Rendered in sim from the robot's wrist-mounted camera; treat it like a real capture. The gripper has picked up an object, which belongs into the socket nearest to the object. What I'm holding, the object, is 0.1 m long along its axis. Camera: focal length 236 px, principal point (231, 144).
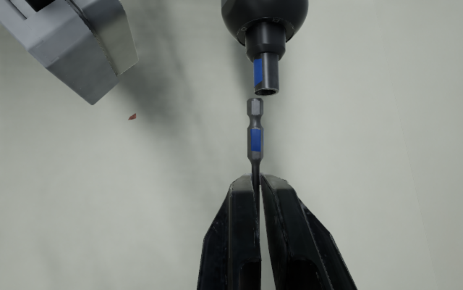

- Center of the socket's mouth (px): (266, 92)
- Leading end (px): (255, 98)
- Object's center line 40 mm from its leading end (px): (255, 188)
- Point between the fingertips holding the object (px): (255, 177)
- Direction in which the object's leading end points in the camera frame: [-0.02, -0.99, -0.14]
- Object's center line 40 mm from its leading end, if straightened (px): (257, 193)
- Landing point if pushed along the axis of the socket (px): (255, 95)
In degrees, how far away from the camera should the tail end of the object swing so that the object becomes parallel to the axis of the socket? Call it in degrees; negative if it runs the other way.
-13.1
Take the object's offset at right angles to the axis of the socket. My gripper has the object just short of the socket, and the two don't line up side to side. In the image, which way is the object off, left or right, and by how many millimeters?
Left, 4.9 mm
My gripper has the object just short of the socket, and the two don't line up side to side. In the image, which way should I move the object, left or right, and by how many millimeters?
Right, 4.9 mm
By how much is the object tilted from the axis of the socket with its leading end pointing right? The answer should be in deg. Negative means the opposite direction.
1.4
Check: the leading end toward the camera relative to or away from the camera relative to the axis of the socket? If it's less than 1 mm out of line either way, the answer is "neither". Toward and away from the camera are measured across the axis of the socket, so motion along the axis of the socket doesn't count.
Away
